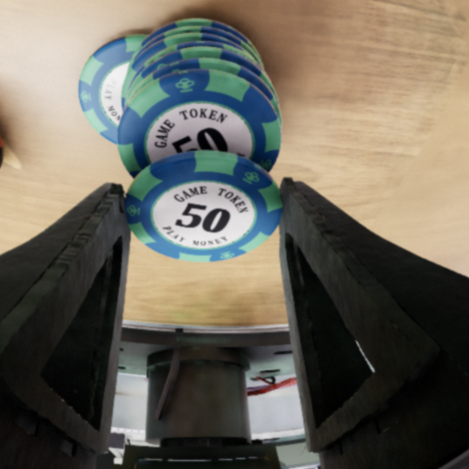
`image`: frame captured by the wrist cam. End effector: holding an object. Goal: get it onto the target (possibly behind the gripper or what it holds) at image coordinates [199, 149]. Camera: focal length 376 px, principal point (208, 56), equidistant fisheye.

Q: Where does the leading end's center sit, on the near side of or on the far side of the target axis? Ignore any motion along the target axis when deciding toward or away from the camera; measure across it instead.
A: far side
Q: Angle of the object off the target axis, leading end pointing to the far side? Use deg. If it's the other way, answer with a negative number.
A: 1
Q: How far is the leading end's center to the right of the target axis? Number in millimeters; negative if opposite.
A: 0
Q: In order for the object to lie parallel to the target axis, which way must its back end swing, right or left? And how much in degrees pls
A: right, 1 degree
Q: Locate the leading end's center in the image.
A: (203, 209)
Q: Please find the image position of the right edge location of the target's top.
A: (282, 145)
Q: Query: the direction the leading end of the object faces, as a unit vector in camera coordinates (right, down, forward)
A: [-0.03, -0.40, 0.92]
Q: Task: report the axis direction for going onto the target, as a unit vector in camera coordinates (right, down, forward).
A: [-0.04, -0.41, 0.91]
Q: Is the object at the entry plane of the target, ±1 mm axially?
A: no
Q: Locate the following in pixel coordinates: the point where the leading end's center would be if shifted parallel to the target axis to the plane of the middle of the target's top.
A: (203, 197)
